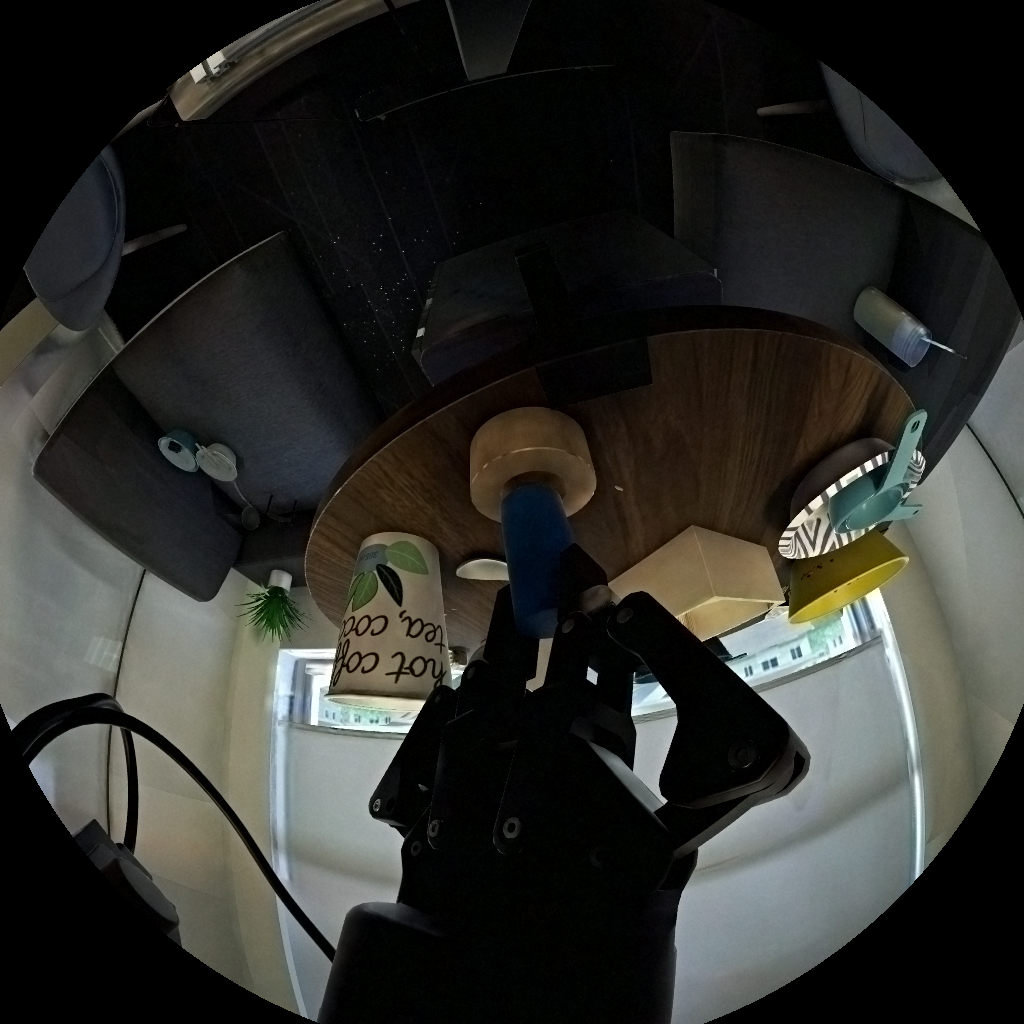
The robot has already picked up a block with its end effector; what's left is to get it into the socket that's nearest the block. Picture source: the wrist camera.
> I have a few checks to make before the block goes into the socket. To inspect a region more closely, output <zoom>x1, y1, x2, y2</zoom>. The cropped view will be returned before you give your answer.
<zoom>400, 420, 660, 680</zoom>
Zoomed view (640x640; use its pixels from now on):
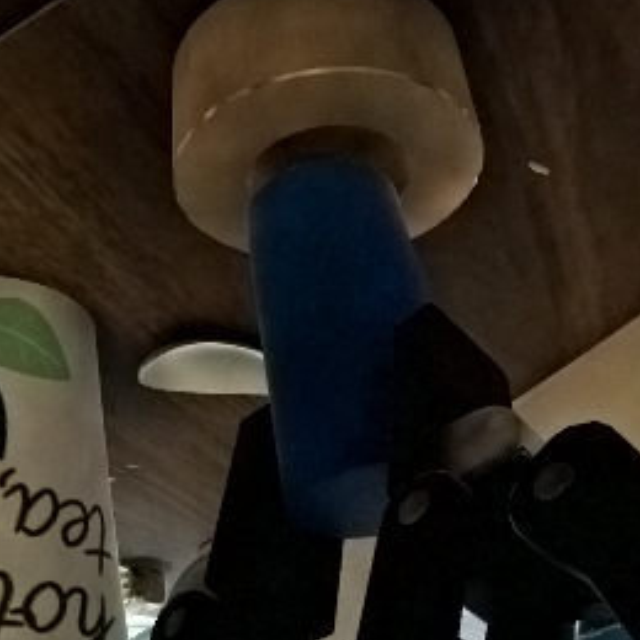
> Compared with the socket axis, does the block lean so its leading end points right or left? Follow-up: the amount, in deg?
4 degrees left
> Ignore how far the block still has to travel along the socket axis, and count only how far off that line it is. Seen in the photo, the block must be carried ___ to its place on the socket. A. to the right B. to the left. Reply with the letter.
A
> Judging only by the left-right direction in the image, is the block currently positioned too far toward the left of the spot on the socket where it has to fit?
Yes
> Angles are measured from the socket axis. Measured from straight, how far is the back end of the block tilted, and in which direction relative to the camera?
6°, toward the camera
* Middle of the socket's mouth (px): (329, 178)
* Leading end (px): (322, 213)
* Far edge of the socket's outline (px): (334, 224)
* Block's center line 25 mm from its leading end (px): (344, 321)
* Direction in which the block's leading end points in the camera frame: [-0.12, -0.75, 0.65]
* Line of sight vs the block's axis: 49 degrees
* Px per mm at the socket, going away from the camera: 3.1
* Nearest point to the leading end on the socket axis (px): (333, 212)
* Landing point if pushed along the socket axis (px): (318, 180)
